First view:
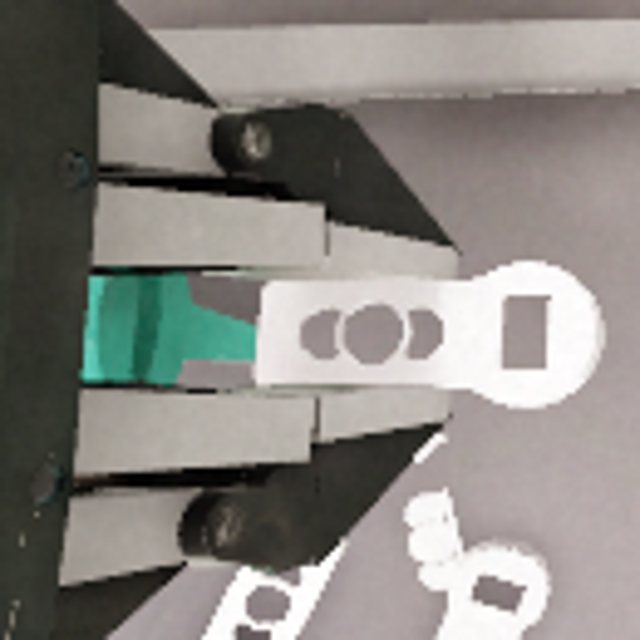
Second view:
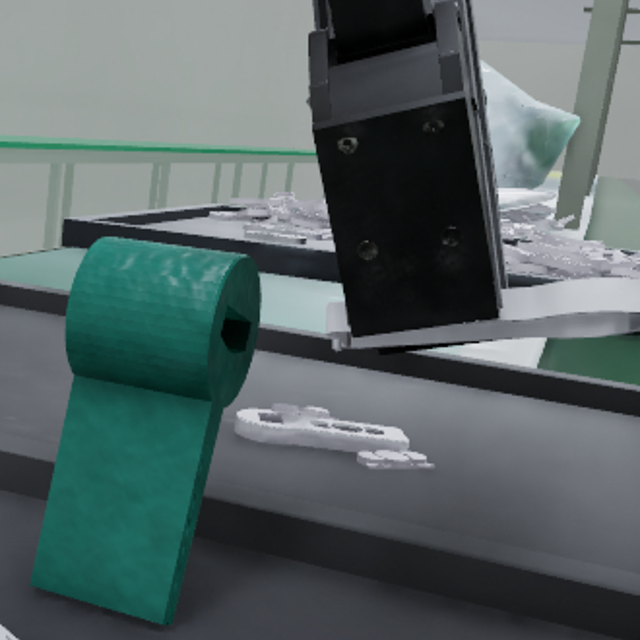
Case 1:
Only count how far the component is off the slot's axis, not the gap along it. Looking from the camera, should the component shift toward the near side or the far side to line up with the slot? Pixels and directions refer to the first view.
Far side
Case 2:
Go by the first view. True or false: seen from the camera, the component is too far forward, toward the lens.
True
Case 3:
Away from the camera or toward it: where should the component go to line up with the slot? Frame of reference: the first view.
Away from it
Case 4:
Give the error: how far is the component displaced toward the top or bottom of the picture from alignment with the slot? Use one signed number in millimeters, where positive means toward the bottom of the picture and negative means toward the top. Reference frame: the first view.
+2 mm
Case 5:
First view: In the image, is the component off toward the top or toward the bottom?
Bottom
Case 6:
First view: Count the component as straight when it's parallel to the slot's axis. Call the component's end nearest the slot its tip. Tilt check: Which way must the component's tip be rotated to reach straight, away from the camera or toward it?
The tip must be rotated 13° toward the camera.
